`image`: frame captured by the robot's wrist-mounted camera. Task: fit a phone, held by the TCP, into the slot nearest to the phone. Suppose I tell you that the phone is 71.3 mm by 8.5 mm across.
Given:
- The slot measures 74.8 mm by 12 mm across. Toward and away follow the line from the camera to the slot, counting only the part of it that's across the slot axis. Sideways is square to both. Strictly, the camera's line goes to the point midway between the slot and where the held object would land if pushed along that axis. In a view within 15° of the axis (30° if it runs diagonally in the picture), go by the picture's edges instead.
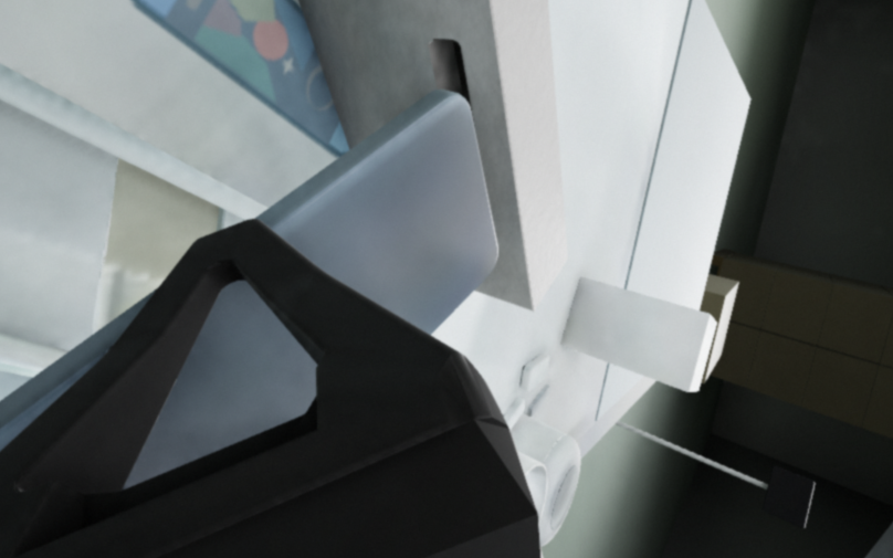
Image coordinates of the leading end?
(478, 180)
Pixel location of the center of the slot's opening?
(463, 145)
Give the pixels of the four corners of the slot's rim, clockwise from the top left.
(426, 38), (459, 39), (493, 233), (466, 225)
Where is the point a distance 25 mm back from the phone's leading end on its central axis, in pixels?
(424, 227)
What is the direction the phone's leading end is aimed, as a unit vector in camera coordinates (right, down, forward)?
[0.68, -0.58, 0.45]
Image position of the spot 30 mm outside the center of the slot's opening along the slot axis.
(412, 196)
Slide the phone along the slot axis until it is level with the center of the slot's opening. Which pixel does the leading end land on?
(497, 159)
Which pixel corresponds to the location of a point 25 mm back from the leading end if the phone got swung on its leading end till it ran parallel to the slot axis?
(434, 228)
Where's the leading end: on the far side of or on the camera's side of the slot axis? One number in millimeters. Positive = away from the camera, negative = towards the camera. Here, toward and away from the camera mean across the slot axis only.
-6.6
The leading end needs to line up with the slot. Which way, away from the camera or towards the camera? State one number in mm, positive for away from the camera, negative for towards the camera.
6.6
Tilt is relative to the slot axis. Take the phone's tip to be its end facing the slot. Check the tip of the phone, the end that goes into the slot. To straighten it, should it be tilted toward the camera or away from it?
Away from it
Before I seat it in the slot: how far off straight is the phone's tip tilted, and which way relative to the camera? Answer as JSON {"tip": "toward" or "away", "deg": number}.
{"tip": "toward", "deg": 8}
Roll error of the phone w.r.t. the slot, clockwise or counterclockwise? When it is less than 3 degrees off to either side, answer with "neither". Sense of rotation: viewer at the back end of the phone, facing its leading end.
neither
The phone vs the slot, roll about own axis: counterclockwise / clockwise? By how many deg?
1 degree clockwise
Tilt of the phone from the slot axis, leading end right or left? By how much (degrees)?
5 degrees right
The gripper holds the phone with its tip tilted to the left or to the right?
The tip is tilted to the right.
